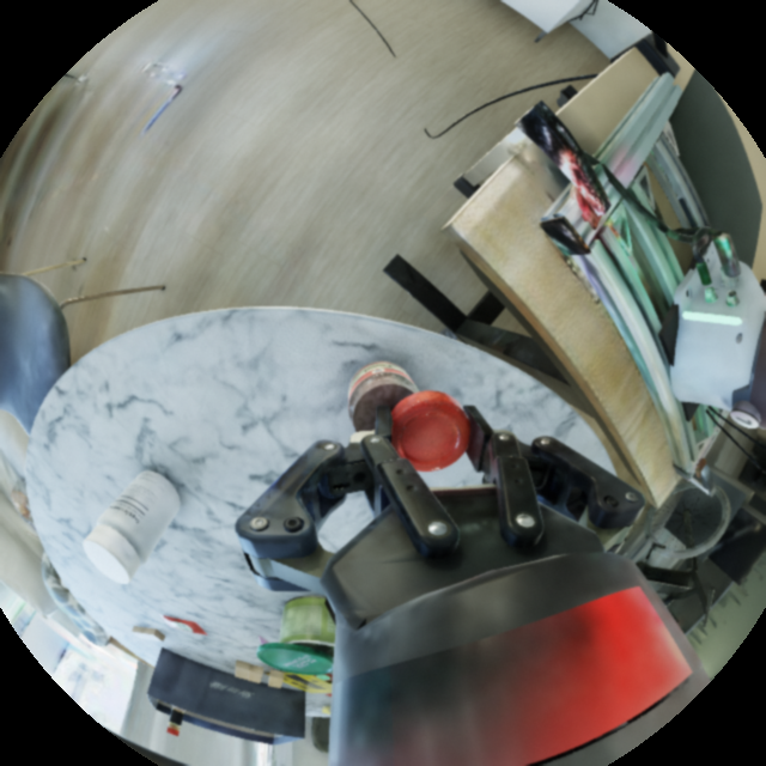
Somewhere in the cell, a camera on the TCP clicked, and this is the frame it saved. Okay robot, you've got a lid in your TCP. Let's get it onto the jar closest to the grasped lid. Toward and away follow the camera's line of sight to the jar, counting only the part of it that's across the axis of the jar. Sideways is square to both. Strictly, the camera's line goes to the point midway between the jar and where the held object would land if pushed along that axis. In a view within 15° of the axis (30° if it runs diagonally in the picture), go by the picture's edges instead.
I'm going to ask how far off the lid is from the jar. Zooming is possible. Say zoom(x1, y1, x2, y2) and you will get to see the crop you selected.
zoom(340, 310, 550, 520)
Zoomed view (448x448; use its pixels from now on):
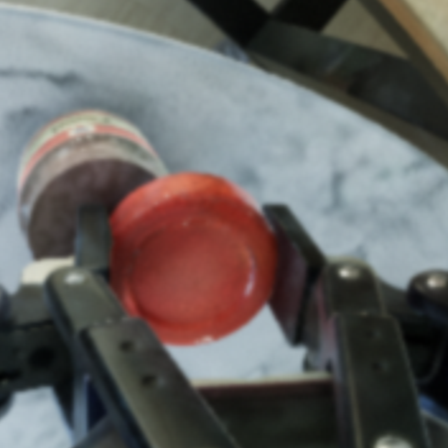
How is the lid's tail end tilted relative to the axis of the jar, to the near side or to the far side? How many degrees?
Far side, 2.8°
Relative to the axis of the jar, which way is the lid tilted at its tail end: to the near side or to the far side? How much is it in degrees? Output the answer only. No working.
Far side, 2.8°
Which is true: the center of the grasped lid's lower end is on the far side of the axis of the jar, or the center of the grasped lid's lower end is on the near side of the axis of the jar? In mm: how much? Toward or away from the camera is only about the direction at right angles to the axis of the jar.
Far side, 11.0 mm
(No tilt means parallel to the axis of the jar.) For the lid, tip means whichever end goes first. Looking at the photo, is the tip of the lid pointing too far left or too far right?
It's pointing too far right.
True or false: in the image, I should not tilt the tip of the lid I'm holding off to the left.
False
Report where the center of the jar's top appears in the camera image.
[103, 232]
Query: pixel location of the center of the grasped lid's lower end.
[186, 250]
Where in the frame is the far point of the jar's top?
[132, 292]
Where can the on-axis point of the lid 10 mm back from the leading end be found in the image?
[191, 271]
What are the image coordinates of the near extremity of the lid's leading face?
[155, 178]
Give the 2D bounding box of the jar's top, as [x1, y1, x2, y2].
[27, 158, 178, 298]
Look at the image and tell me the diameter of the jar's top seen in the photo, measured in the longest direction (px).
152 px
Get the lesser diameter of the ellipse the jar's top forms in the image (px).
138 px
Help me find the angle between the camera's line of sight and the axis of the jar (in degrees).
24.4°
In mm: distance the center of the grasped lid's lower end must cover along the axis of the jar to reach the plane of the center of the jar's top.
7.3 mm
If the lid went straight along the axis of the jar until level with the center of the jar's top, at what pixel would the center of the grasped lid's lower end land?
[179, 238]
